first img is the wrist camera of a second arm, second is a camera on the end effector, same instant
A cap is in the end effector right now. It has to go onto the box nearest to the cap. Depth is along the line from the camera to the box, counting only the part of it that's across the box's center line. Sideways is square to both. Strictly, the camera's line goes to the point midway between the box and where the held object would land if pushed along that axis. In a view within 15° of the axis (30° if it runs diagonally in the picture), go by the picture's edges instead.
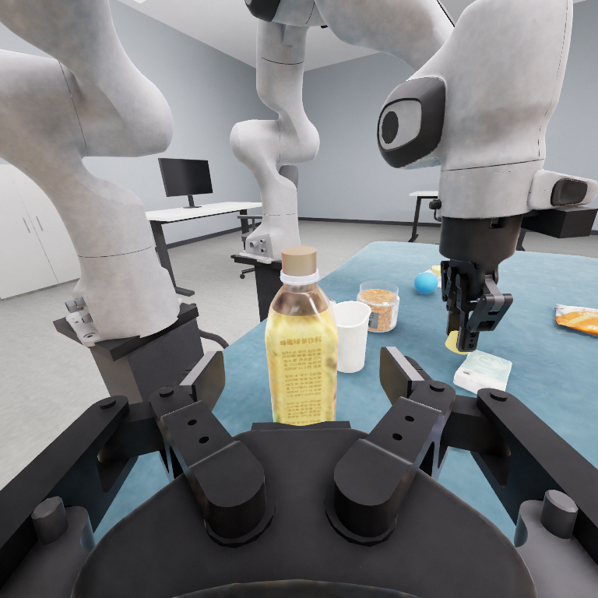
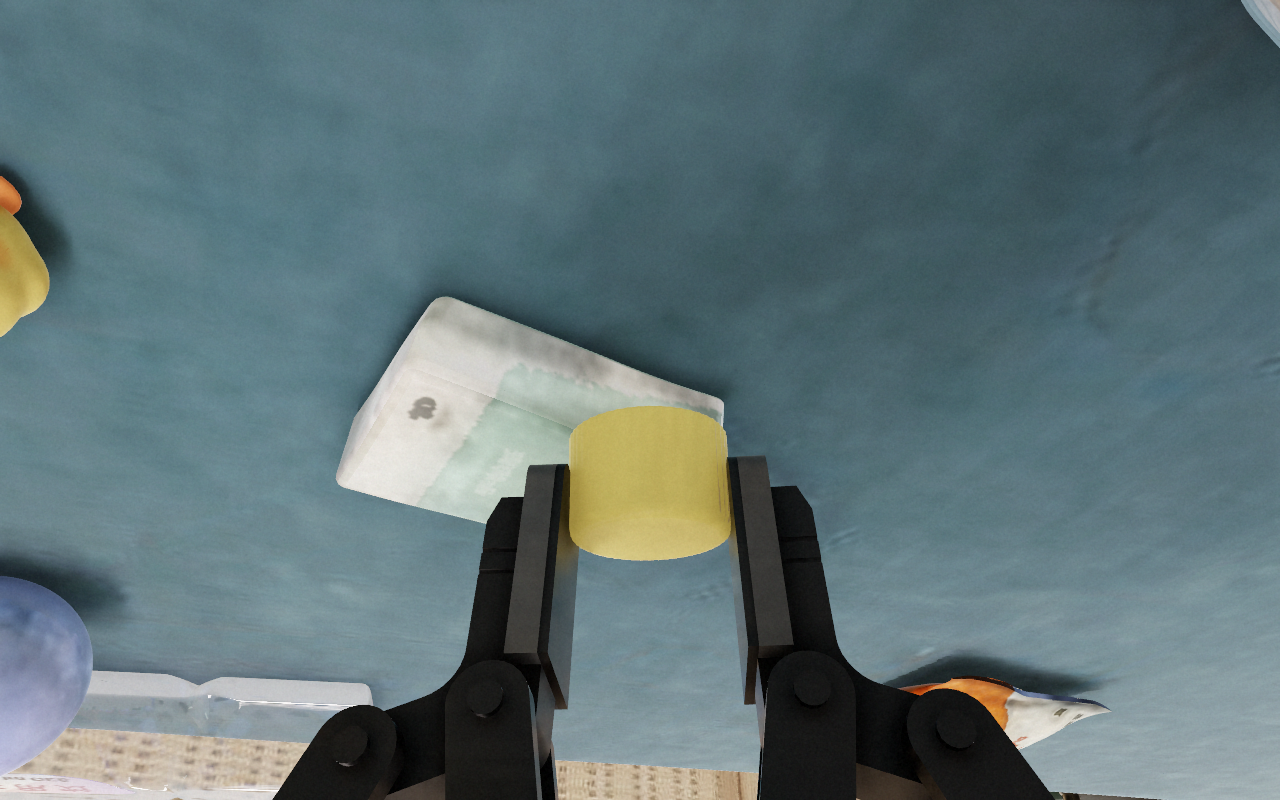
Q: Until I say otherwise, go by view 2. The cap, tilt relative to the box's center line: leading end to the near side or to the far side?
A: Near side
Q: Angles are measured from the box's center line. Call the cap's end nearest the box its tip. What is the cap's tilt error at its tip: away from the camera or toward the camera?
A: The tip is off by 10° toward the camera.
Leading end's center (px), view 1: (456, 347)
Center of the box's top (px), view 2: (525, 481)
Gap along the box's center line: 7.7 mm
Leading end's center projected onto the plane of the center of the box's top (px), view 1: (455, 352)
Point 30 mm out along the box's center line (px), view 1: (491, 347)
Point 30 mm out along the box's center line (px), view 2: (515, 609)
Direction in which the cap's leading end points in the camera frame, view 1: [-0.14, 0.89, 0.43]
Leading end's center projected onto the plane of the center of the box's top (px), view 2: (646, 407)
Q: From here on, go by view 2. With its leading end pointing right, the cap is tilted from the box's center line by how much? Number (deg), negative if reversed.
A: -1
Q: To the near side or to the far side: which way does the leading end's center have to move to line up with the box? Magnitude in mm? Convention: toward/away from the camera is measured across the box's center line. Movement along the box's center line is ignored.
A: Far side, 29.4 mm
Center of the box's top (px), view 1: (485, 366)
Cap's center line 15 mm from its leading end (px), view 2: (650, 514)
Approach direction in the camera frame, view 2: [-0.02, -0.80, 0.60]
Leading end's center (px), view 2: (647, 439)
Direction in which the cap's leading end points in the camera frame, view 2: [-0.02, -0.89, 0.45]
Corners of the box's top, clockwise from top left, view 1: (470, 347), (513, 361), (503, 391), (456, 372)
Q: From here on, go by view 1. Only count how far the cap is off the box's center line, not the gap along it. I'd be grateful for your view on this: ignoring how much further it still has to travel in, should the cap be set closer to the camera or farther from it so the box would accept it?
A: closer
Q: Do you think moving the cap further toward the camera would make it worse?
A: No
